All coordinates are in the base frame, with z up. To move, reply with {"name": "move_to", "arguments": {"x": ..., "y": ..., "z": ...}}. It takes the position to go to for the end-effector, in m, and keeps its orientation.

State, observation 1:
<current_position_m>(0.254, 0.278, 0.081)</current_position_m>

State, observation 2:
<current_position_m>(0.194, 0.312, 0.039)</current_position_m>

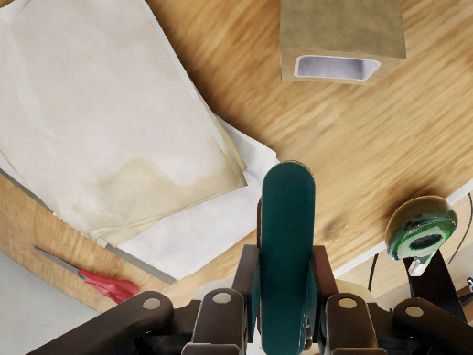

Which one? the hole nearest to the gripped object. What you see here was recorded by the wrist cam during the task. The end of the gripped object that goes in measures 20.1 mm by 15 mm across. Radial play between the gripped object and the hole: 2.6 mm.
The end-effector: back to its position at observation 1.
{"name": "move_to", "arguments": {"x": 0.254, "y": 0.278, "z": 0.081}}
